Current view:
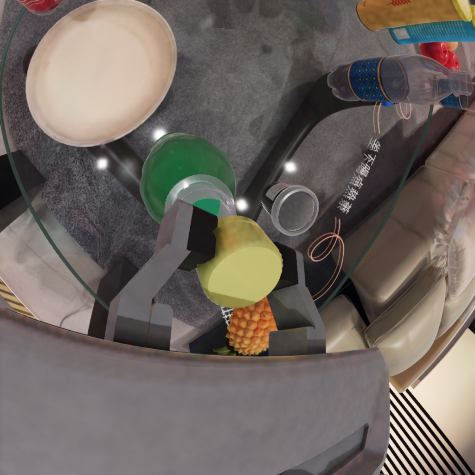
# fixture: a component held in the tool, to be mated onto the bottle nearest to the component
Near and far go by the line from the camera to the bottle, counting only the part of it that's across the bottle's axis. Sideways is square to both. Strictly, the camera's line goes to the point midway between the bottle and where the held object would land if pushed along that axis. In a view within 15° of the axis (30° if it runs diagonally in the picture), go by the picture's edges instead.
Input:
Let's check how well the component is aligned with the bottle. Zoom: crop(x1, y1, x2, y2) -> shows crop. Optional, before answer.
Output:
crop(130, 130, 310, 310)
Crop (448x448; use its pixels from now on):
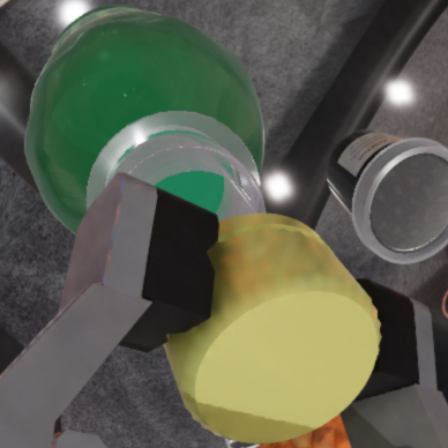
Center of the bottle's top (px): (192, 235)
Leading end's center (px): (248, 299)
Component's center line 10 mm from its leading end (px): (268, 335)
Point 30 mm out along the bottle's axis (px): (243, 339)

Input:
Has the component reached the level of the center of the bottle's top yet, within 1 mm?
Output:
No
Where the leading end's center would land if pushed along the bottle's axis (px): (240, 285)
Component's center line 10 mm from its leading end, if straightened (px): (266, 332)

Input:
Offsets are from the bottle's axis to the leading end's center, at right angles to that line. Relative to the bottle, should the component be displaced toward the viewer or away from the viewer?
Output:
Toward the viewer

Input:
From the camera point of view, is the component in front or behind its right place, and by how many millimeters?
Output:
Behind, 12.5 mm

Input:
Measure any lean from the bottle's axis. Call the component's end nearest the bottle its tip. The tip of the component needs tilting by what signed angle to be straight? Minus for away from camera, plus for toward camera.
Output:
-4°

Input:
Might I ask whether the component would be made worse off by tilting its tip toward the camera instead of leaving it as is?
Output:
Yes
